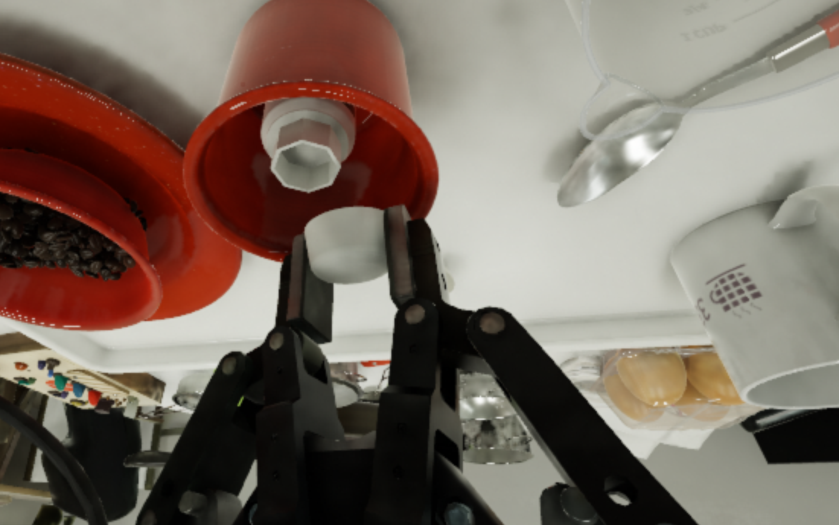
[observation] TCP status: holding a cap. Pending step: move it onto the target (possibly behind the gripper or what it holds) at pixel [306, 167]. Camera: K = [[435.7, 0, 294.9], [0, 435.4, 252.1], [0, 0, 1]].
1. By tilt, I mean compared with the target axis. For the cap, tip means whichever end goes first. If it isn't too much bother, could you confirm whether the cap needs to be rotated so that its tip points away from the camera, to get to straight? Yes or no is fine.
Yes
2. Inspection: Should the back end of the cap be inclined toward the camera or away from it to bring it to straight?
The back end should be inclined 12° toward the camera.
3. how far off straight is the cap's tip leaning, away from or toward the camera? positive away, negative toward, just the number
-12°
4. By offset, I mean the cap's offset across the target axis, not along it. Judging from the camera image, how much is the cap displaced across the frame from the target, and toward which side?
17 mm toward the right
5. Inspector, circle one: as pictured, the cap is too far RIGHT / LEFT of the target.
Right
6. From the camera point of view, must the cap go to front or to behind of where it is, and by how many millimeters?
To front, 9 mm
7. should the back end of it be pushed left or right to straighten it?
left
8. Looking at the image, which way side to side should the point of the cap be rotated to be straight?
Right
